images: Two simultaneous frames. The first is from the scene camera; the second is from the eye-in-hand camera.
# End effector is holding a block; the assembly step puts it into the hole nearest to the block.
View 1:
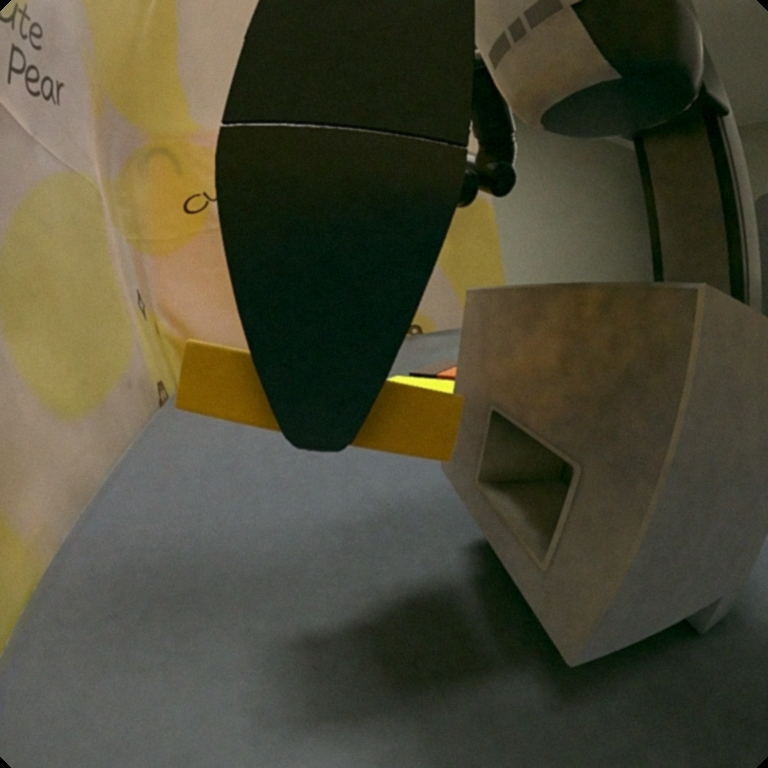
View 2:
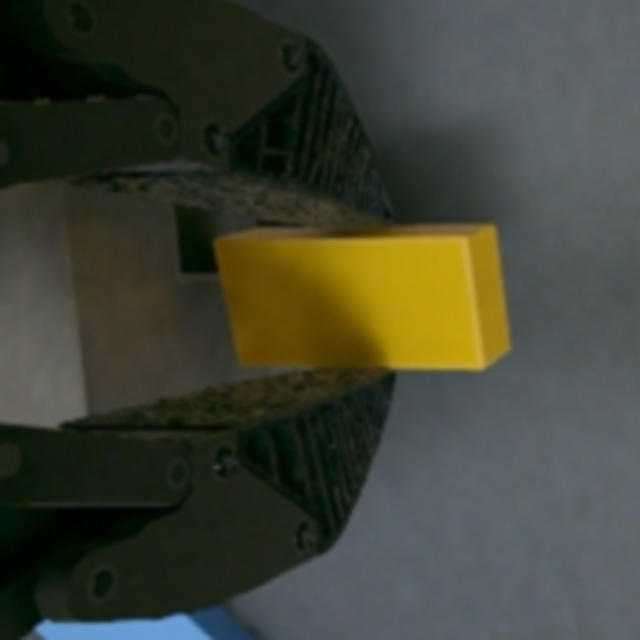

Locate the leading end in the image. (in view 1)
(438, 421)

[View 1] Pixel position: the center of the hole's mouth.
(515, 477)

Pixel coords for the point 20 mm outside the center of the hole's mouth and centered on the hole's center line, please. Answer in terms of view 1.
(421, 477)

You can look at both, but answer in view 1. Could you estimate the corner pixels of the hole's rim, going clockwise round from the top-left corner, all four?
(492, 408), (575, 467), (542, 564), (477, 481)

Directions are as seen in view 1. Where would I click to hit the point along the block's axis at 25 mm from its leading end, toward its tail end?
(335, 401)

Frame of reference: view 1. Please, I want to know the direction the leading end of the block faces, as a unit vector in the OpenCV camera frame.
[0.97, 0.20, 0.16]

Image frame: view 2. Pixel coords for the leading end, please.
(247, 296)

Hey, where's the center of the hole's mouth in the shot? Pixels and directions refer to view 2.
(203, 200)

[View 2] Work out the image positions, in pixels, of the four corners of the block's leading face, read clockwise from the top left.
(210, 239), (257, 227), (281, 347), (238, 367)

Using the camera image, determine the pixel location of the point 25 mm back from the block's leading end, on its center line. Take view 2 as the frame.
(350, 296)

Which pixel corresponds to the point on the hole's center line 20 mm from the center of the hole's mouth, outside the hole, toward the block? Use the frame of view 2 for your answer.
(290, 197)

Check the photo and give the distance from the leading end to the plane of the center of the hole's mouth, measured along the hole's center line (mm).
11 mm

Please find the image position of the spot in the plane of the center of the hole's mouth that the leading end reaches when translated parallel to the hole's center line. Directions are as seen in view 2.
(199, 297)

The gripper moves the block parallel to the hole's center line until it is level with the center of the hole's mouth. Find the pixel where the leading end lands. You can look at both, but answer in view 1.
(480, 423)

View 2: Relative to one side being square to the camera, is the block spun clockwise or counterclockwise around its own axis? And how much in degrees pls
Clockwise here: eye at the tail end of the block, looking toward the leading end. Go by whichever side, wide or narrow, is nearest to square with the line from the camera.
Counterclockwise, 15 degrees

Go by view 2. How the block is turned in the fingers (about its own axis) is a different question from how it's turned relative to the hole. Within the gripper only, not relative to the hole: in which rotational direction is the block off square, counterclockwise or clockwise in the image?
Counterclockwise

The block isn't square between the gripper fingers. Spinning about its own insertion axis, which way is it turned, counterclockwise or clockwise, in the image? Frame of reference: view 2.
counterclockwise

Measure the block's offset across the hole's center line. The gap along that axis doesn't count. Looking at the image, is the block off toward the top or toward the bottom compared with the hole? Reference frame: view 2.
It's off toward the bottom of the image.

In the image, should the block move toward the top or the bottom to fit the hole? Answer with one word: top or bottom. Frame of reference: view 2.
top

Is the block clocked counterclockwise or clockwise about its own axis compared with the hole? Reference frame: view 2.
Counterclockwise

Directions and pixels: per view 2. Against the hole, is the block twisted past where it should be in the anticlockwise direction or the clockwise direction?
anticlockwise

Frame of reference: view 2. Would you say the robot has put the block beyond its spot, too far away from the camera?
No

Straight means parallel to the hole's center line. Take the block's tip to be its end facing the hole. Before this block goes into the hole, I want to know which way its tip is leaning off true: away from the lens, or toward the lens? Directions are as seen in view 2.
Away from the lens

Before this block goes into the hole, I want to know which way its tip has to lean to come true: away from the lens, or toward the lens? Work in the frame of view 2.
Toward the lens
